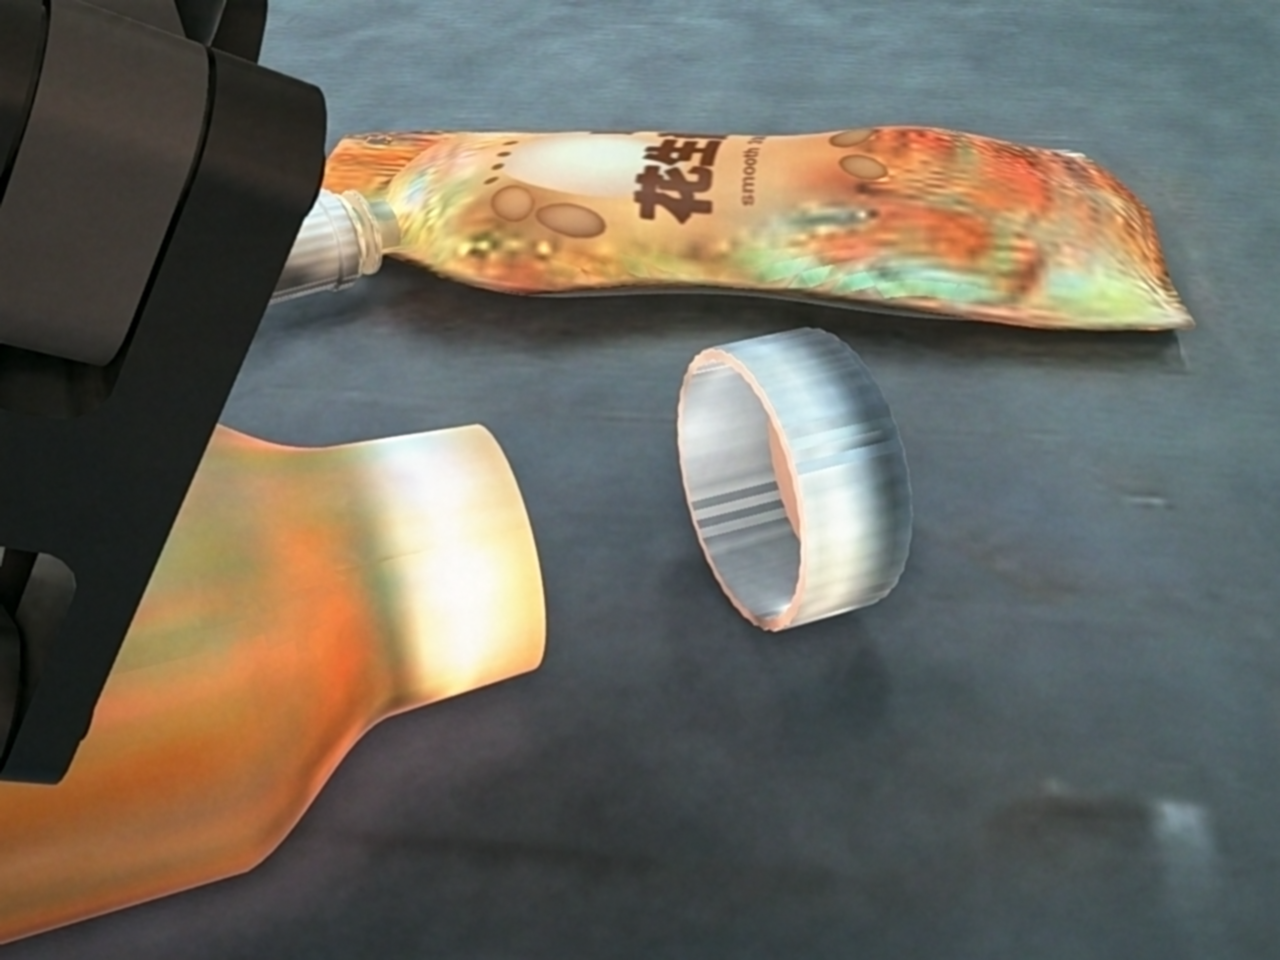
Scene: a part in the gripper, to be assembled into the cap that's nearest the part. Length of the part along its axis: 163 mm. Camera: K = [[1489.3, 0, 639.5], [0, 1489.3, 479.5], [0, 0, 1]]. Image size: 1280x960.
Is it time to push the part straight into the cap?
Yes. It's lined up and straight, so push it straight in.
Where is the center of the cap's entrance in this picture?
[737, 490]
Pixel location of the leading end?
[501, 547]
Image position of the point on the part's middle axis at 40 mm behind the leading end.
[191, 620]
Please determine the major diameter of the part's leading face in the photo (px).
252 px
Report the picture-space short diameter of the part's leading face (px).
61 px
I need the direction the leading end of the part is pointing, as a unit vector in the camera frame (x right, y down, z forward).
[0.92, -0.21, 0.34]
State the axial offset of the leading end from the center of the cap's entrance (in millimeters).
34.7 mm
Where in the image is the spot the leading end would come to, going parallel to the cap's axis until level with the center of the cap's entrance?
[738, 488]
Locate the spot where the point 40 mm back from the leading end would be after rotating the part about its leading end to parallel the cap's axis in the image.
[191, 624]
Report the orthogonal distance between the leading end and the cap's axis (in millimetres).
0.7 mm
